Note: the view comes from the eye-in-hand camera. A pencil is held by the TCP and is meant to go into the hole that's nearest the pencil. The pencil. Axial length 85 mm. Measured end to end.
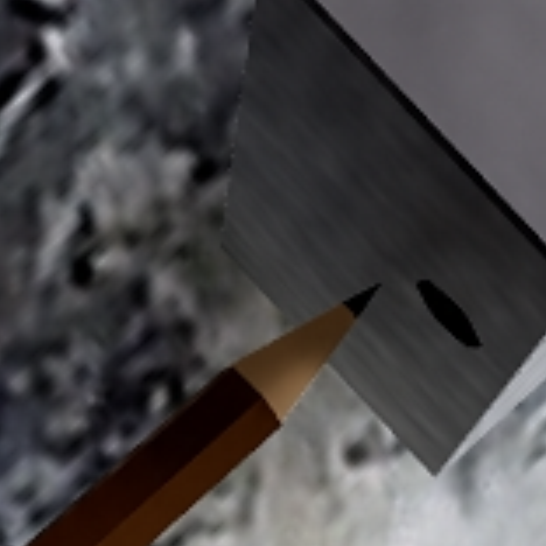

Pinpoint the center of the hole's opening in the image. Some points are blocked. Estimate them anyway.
(448, 314)
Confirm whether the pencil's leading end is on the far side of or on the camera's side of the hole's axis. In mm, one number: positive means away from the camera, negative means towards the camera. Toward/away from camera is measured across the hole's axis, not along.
2.8
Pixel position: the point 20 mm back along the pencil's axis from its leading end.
(209, 435)
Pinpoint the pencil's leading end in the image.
(382, 281)
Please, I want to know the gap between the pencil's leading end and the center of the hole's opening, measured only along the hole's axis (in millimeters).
1.7
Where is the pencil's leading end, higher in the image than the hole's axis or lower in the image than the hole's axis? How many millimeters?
5.8 mm higher
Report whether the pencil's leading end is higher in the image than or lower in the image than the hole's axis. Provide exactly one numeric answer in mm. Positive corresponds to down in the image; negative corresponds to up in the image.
-5.8
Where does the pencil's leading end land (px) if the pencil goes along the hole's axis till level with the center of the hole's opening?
(396, 269)
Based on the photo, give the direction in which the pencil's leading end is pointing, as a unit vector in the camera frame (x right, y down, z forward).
[0.73, -0.66, 0.19]
